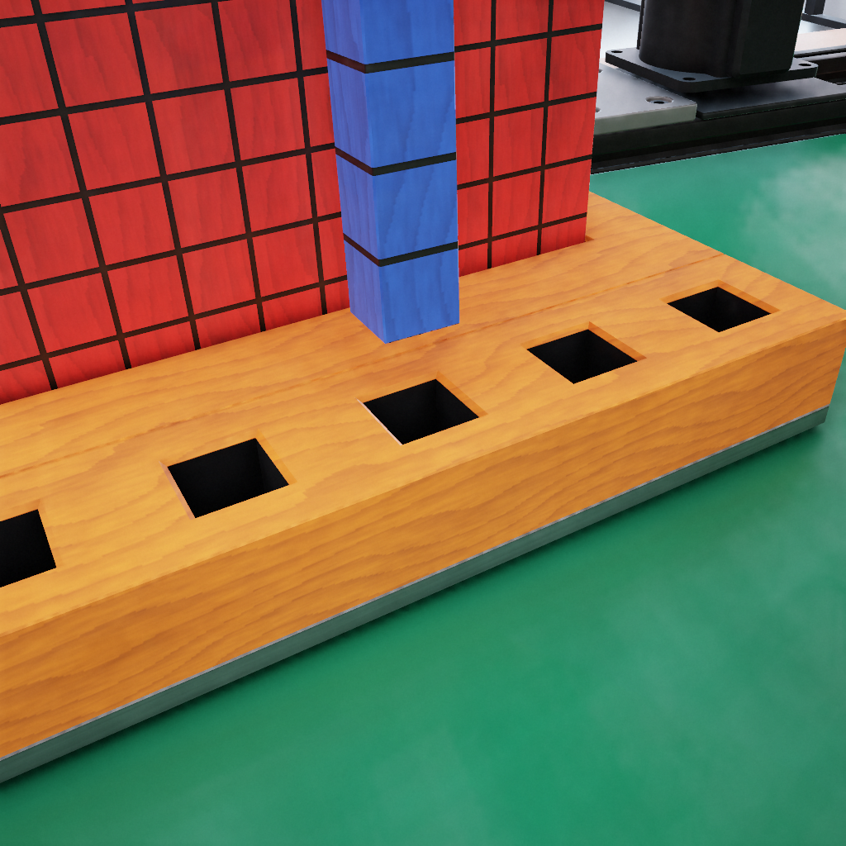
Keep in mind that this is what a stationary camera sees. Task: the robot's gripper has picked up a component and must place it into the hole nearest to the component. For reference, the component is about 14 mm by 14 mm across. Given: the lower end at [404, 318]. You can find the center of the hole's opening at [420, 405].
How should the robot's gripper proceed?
Shift the component 2.2 mm right and 2.7 mm closer to the camera. Then slide it straight in.

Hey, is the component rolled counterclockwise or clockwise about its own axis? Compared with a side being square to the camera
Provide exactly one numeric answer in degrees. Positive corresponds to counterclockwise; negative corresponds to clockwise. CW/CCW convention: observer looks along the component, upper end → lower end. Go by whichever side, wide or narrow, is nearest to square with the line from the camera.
25

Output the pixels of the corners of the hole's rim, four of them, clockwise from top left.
[358, 397], [436, 372], [484, 413], [401, 443]

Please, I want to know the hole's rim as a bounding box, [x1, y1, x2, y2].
[358, 372, 484, 443]

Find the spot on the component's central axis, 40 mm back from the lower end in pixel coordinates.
[390, 69]

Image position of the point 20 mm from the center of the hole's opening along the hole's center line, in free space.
[416, 304]

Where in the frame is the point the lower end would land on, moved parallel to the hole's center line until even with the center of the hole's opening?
[407, 397]
